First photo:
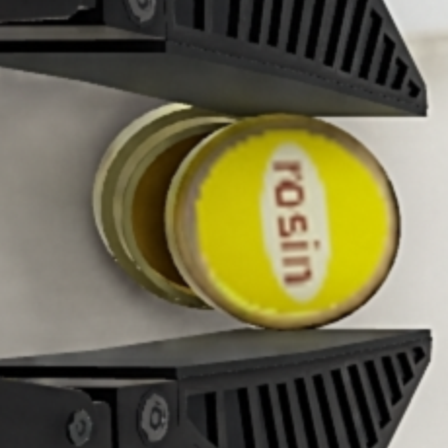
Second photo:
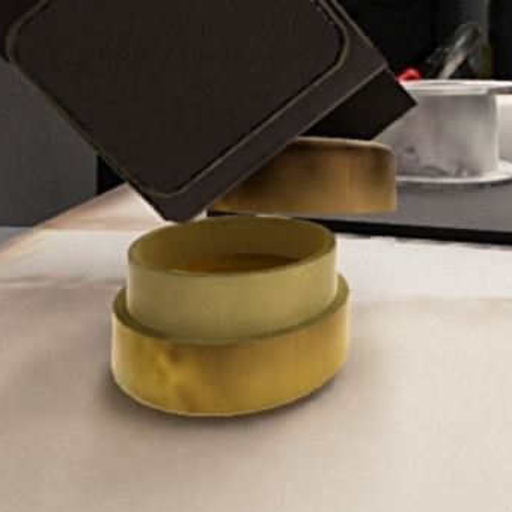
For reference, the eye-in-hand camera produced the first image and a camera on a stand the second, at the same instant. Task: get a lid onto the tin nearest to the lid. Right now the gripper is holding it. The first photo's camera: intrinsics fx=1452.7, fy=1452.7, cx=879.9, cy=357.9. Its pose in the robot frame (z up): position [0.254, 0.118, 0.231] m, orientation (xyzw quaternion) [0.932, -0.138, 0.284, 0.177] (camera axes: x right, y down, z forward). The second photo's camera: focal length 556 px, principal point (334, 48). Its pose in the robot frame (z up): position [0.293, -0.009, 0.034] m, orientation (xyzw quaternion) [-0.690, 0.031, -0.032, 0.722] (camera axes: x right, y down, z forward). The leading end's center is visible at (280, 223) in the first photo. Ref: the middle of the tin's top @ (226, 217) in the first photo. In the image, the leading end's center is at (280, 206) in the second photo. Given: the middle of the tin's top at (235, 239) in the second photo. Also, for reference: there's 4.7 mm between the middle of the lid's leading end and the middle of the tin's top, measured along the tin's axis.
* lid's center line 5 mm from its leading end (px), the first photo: (289, 223)
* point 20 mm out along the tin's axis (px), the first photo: (261, 243)
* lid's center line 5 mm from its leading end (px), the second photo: (282, 167)
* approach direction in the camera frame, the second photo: [0.00, 1.00, -0.04]
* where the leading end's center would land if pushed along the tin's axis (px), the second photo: (280, 243)
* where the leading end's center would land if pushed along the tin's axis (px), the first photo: (272, 217)
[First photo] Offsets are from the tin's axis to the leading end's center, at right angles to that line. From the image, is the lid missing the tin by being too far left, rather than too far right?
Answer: No
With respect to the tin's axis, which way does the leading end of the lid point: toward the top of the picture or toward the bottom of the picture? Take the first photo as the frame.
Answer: down
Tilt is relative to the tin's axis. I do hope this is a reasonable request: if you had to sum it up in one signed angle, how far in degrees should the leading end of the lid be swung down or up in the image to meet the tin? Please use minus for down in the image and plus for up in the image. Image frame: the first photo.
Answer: +11.0°
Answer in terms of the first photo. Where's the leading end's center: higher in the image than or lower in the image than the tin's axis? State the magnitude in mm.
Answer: 0.8 mm lower
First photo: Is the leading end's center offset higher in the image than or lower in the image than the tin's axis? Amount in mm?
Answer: 0.8 mm lower
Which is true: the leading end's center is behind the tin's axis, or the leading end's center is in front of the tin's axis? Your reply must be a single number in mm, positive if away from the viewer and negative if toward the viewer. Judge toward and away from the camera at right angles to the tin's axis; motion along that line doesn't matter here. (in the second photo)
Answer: -2.3
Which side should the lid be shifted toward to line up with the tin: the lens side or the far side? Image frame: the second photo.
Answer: the far side
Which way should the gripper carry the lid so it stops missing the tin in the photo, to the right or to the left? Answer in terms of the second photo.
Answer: It should carry it to the left.
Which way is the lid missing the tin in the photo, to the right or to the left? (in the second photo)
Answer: It's missing it to the right.
